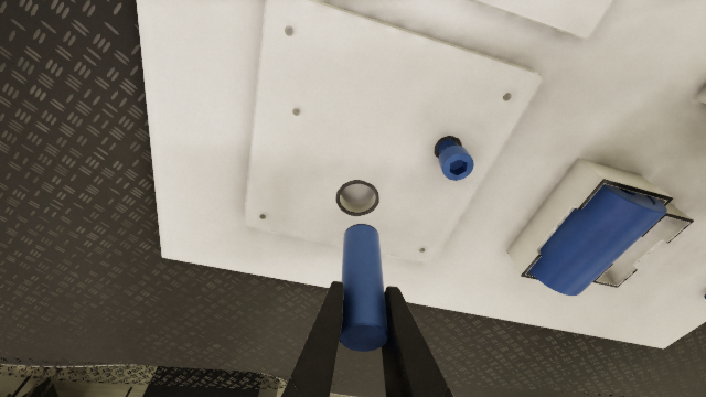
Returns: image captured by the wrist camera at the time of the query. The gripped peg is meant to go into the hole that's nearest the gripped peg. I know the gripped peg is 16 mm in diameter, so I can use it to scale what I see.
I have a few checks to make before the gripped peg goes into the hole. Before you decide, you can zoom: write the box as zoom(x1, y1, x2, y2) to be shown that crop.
zoom(260, 120, 480, 340)
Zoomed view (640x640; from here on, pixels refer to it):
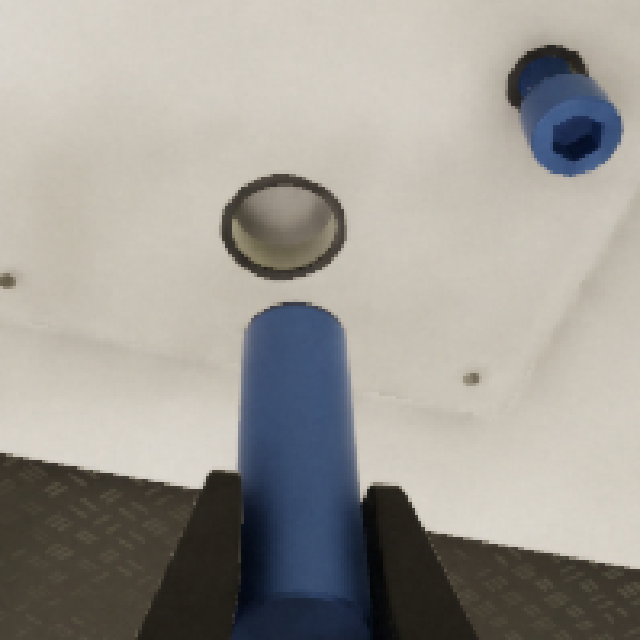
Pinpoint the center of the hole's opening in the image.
x=283, y=229
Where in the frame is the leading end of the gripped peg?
x=294, y=339
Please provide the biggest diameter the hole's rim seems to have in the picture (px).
105
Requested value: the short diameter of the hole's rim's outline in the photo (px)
86
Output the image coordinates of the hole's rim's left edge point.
x=231, y=231
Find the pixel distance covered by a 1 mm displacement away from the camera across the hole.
4.7
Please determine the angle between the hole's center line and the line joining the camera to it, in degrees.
34.8
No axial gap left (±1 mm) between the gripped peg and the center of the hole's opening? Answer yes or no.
No
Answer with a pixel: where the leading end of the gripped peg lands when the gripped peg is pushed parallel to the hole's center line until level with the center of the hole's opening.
x=291, y=247
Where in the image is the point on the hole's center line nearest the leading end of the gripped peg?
x=285, y=321
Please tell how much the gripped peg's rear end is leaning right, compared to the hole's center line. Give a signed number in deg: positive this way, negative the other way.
-0.4
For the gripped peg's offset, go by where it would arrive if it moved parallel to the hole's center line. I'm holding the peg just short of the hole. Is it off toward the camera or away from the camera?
It's off away from the camera.
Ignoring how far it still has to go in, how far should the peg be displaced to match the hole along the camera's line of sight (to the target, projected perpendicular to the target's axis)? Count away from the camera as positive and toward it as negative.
-3.7 mm
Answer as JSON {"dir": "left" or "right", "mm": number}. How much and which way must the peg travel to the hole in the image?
{"dir": "left", "mm": 1.3}
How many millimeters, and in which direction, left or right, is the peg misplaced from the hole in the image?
1.3 mm, right
